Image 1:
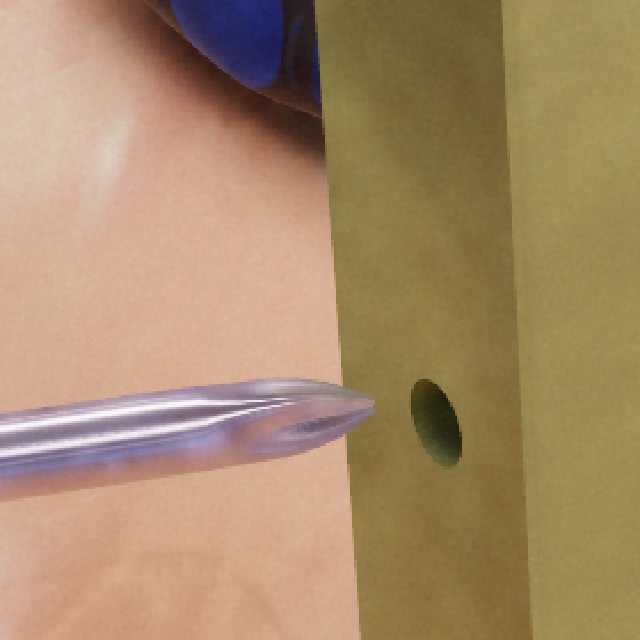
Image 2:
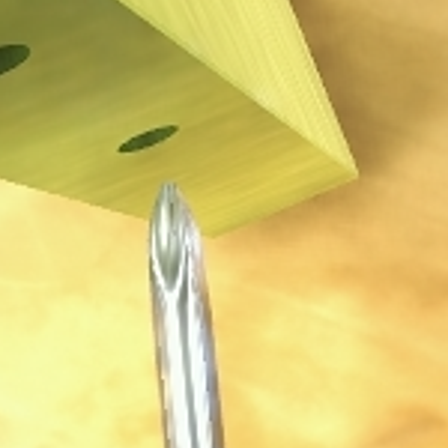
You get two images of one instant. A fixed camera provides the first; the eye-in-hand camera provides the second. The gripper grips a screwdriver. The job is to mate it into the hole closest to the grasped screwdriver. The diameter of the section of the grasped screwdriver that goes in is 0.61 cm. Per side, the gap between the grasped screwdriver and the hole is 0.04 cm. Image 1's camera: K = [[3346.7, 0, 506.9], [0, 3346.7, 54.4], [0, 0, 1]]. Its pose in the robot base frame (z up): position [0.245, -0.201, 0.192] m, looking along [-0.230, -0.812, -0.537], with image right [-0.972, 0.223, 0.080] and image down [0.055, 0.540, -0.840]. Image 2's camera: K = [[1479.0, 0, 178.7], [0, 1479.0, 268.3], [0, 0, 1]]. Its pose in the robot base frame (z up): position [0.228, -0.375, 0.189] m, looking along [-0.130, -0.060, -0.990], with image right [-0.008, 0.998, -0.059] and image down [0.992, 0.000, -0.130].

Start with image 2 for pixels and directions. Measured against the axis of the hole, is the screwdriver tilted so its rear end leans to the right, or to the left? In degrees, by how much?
Left, 15°
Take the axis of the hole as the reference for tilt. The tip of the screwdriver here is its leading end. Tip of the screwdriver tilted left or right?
Right
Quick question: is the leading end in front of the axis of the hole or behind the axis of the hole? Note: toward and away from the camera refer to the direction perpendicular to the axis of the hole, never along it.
In front
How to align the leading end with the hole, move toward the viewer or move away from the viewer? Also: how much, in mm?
Away, 4.4 mm
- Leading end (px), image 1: (371, 404)
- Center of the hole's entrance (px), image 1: (436, 423)
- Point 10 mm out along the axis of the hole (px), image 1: (320, 465)
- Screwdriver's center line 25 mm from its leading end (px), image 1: (28, 454)
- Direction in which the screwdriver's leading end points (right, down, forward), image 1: [0.94, -0.11, 0.32]
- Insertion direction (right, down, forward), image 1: [0.83, -0.25, 0.51]
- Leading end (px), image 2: (169, 183)
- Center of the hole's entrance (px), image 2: (148, 139)
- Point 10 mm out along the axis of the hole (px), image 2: (181, 226)
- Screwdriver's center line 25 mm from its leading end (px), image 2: (193, 428)
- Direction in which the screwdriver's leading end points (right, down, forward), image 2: [-0.10, -0.99, 0.14]
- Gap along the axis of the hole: 6.1 mm
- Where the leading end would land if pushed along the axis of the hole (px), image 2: (148, 128)
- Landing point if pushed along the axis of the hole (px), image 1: (443, 379)
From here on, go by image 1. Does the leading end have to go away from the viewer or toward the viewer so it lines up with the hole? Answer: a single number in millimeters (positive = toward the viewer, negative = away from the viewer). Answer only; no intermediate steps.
-3.4
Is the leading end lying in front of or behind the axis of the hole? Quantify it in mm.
In front, 3.4 mm
